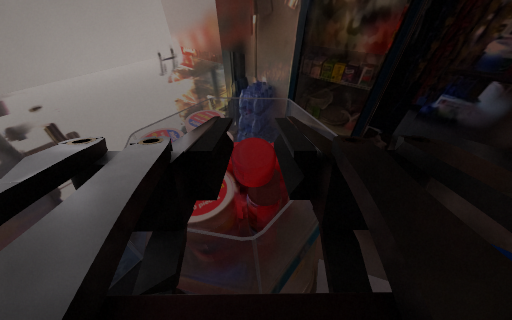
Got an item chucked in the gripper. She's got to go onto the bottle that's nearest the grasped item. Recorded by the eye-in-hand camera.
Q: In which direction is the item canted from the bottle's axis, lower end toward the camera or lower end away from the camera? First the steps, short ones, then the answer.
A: If it were straight, the item would be seen about 44° from end-on
It's seen about 35° from end-on
Its top leans 44 - 35 = 9° toward the camera, so its lower end points away from the camera
Answer: Away
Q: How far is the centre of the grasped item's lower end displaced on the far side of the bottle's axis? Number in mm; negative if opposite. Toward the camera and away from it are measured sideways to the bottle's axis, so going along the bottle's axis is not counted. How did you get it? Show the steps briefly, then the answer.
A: Lower end at (253, 169), bottle at (264, 176)
Gap along the axis ≈ 5.7 mm
Pushed straight on, it lands at (253, 174)
Its miss has a component of 1.4 px away from the camera
Scale that way ≈ 1.03 px/mm
Offset = 1.4 / 1.03 = 1.4 mm
Answer: 1.4
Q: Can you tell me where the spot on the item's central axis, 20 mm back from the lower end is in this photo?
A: (253, 151)
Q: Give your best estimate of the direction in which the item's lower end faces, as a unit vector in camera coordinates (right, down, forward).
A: [-0.01, 0.61, 0.79]
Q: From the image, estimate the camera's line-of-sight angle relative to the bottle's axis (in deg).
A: 42 degrees
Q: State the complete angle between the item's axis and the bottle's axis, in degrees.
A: 9 degrees
